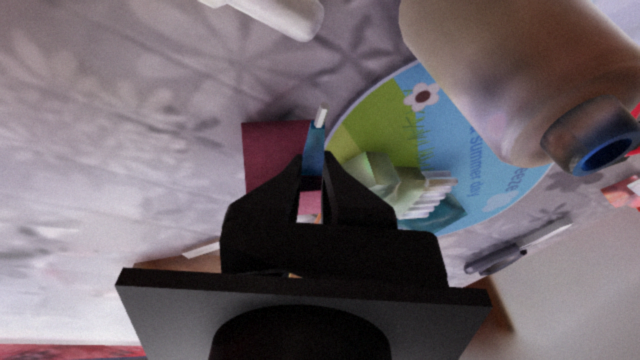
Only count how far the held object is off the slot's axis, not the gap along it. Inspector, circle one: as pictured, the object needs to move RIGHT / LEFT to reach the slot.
Left
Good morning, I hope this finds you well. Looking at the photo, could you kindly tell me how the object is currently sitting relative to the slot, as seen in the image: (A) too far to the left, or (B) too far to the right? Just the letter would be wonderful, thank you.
B
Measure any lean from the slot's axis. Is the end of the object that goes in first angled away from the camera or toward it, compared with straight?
away
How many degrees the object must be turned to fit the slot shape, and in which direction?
11° counterclockwise
